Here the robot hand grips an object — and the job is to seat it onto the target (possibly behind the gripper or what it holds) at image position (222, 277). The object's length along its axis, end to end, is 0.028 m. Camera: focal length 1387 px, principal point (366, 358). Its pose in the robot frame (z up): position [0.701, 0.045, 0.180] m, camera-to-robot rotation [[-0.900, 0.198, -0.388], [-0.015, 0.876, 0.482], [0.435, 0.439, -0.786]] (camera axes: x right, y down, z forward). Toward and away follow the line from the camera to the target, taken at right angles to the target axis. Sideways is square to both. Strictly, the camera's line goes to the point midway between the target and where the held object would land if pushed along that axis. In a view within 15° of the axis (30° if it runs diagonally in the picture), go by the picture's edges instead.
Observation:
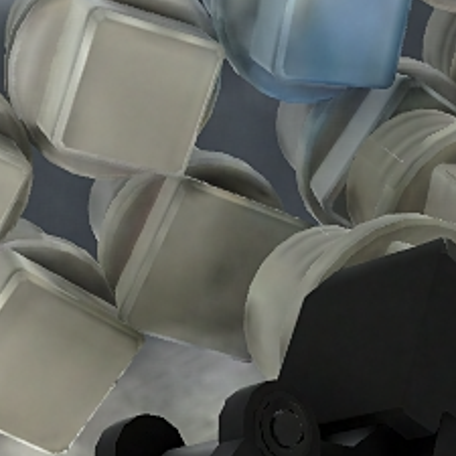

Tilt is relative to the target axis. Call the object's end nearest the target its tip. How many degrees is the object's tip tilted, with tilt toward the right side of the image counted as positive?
-12°
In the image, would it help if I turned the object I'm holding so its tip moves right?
Yes
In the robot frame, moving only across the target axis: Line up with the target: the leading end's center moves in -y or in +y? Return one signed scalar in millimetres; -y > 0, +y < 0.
-5.0
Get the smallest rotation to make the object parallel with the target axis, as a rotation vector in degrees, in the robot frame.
[-10, 7, 0]
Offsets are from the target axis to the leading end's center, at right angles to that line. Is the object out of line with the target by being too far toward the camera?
Yes
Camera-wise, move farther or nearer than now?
Farther
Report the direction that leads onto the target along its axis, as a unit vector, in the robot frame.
[0.00, 0.00, -1.00]
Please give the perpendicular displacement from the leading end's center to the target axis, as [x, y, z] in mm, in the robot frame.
[3.2, 5.0, 0.0]
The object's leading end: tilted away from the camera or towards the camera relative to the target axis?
away
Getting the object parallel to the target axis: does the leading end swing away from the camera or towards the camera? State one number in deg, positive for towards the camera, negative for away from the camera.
4
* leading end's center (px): (316, 309)
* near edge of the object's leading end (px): (263, 253)
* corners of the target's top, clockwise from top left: (186, 176), (325, 229), (255, 369), (116, 327)
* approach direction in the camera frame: [-0.43, -0.44, 0.79]
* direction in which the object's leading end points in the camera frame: [-0.53, -0.25, 0.81]
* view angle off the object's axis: 33 deg
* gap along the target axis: 22.0 mm
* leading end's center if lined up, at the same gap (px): (291, 353)
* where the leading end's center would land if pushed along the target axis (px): (245, 237)
